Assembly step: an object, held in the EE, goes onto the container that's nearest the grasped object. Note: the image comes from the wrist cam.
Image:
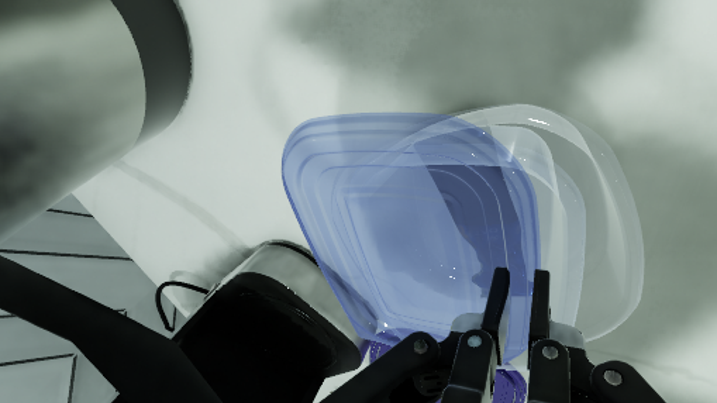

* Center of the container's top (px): [461, 283]
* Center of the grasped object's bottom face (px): [414, 265]
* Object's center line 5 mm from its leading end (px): [410, 273]
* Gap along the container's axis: 8.0 mm
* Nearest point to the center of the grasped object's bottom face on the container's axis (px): [458, 294]
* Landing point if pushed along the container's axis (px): [419, 255]
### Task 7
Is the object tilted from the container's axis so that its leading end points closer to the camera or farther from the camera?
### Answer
Closer
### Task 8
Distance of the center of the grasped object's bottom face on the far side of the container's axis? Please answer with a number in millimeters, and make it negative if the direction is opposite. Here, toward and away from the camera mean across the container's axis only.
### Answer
-9.0
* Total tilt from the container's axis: 5°
